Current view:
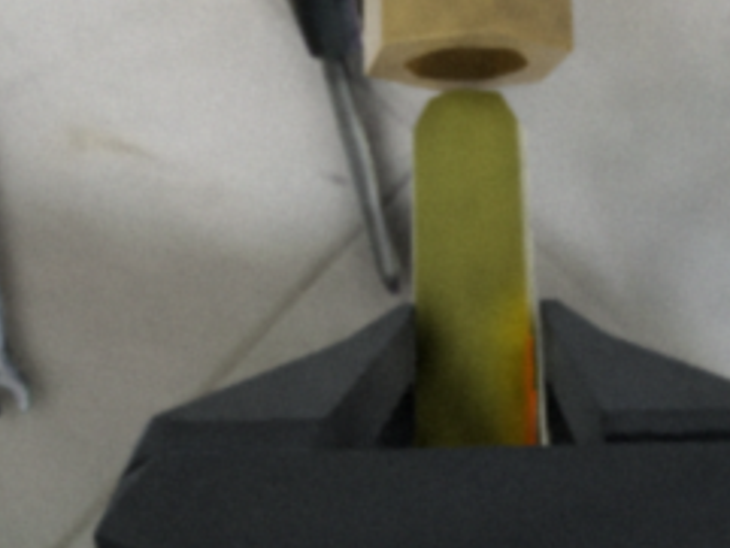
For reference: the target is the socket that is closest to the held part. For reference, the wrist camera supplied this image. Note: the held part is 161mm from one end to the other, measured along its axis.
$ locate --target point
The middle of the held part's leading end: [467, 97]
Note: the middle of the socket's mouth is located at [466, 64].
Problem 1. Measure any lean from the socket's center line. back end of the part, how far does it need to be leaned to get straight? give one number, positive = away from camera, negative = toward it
+5°
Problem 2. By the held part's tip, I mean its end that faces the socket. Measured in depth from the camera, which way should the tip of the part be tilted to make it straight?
Toward the camera
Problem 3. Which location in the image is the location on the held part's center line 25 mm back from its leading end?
[470, 239]
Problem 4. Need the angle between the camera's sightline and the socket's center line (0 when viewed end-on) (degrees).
73
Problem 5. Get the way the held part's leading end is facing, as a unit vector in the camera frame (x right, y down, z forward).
[-0.02, -0.94, 0.33]
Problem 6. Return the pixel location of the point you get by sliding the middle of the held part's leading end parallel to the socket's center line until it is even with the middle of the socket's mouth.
[466, 68]
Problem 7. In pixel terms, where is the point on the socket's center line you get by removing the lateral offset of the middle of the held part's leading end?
[467, 93]
